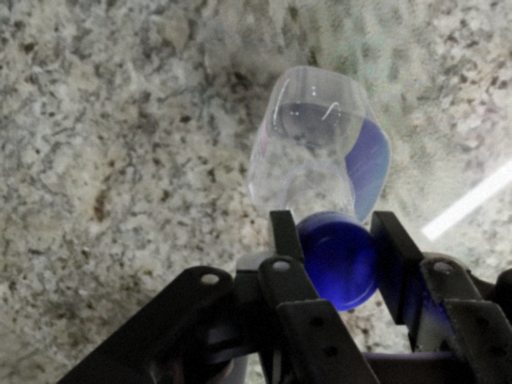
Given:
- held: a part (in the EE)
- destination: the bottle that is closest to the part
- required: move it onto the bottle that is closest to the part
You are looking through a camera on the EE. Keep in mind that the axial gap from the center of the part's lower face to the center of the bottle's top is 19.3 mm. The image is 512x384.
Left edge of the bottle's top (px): x=283, y=220
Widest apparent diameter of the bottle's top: 66 px
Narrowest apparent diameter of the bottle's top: 59 px
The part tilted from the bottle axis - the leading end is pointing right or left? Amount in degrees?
Left, 9 degrees
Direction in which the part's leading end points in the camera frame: [-0.04, -0.15, 0.99]
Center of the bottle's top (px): x=316, y=218
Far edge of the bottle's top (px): x=317, y=247
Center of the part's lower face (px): x=328, y=252
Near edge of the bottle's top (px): x=314, y=188
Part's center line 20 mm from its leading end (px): x=340, y=270
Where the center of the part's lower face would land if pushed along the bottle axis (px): x=326, y=227
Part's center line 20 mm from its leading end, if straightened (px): x=330, y=285
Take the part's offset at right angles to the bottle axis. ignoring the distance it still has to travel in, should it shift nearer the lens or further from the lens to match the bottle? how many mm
nearer the lens, 4 mm
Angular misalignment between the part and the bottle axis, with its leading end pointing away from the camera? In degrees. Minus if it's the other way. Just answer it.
14
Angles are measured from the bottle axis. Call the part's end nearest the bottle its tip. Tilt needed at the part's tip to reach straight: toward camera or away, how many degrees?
Toward, 14°
